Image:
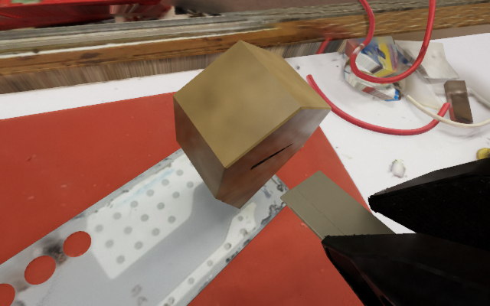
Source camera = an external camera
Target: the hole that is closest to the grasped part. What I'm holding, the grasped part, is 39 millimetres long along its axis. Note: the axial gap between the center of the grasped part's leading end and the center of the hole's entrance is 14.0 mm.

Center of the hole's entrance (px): (273, 155)
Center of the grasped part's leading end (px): (300, 183)
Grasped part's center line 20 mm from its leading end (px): (348, 226)
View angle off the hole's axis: 77°
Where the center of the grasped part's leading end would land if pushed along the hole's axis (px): (275, 152)

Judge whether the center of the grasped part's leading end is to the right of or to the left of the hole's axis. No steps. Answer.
Right

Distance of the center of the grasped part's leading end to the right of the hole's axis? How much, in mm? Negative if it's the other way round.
1.2

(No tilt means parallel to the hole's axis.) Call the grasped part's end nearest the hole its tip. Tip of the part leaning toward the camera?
No

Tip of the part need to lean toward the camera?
Yes

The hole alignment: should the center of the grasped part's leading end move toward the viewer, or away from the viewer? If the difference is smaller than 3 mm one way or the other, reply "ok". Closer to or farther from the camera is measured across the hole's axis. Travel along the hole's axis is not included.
ok
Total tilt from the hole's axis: 16°
